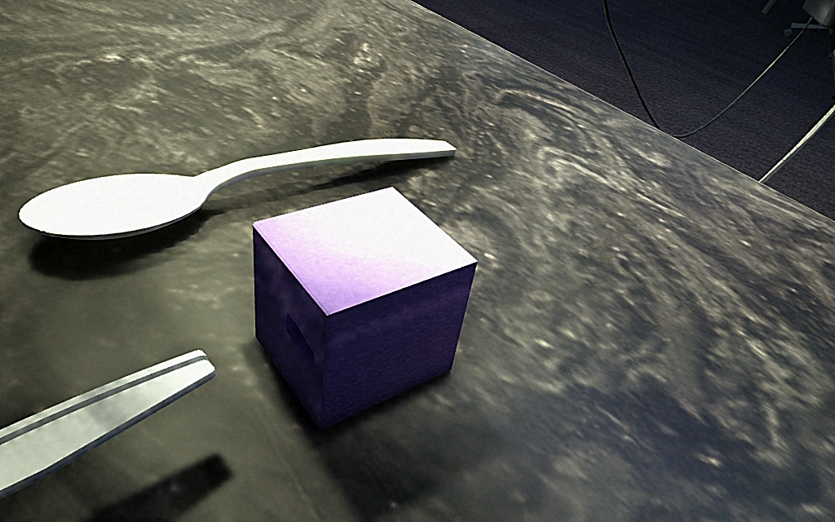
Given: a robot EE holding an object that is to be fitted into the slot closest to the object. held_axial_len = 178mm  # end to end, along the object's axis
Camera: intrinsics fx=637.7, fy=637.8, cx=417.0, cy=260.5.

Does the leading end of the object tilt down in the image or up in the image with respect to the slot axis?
up
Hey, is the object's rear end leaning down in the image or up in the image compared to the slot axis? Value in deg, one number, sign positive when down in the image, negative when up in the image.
6
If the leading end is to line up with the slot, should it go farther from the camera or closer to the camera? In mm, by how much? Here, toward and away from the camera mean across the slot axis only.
closer, 4.2 mm
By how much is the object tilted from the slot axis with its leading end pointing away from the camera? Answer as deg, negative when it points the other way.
6
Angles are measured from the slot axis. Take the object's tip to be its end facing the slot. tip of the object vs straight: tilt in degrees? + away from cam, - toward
+6°
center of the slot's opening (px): [300, 339]
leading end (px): [208, 362]
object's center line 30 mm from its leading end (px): [59, 434]
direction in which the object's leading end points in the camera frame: [0.71, -0.34, 0.62]
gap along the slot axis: 19.3 mm
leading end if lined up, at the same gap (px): [216, 371]
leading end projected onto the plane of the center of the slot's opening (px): [290, 332]
